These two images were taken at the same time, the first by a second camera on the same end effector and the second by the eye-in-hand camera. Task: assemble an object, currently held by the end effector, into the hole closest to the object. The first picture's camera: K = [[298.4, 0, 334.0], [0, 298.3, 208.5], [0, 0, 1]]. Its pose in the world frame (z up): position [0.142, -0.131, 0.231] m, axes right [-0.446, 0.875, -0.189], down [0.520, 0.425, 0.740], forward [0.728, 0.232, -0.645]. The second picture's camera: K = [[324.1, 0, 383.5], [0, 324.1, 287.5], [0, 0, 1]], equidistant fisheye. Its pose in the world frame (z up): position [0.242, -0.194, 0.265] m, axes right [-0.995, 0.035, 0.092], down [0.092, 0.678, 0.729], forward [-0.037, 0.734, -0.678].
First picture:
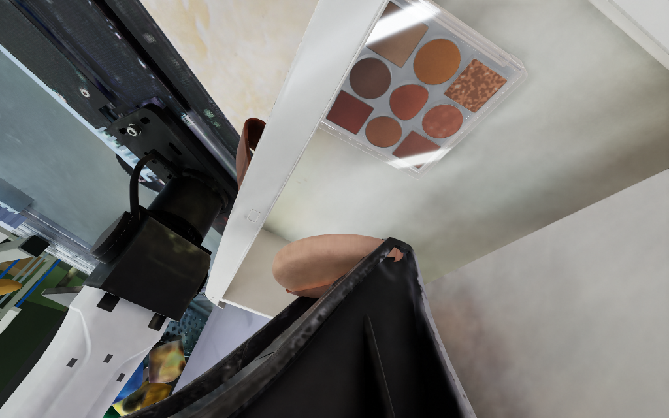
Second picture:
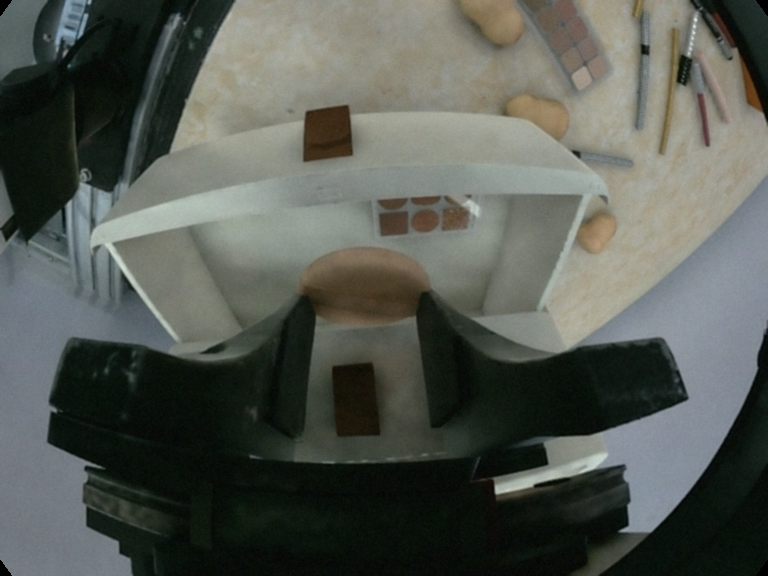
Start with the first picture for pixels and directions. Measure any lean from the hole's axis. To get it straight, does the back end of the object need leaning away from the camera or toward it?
Toward the camera
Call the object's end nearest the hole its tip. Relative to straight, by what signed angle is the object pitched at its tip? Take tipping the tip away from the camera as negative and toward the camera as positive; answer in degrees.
+7.8°
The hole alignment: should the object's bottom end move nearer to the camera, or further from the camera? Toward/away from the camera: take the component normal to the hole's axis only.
Further
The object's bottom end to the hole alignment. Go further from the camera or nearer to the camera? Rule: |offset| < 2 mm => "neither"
Further
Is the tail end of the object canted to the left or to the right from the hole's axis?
Right
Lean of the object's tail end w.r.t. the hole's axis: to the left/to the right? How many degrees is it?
Right, 10.0°
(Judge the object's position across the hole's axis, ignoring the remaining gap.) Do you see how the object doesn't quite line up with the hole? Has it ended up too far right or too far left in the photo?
It's ended up too far left.
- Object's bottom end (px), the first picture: (343, 262)
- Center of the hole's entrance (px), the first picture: (347, 256)
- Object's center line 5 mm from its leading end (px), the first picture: (342, 273)
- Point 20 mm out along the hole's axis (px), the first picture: (340, 295)
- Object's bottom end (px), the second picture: (365, 283)
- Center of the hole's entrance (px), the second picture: (343, 278)
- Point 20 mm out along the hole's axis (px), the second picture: (344, 310)
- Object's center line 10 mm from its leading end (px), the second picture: (365, 303)
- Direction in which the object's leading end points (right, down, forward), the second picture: [-0.04, -0.86, 0.51]
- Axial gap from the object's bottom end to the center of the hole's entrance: 11 mm
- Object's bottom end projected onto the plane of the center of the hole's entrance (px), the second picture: (364, 267)
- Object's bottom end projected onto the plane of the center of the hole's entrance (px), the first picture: (347, 242)
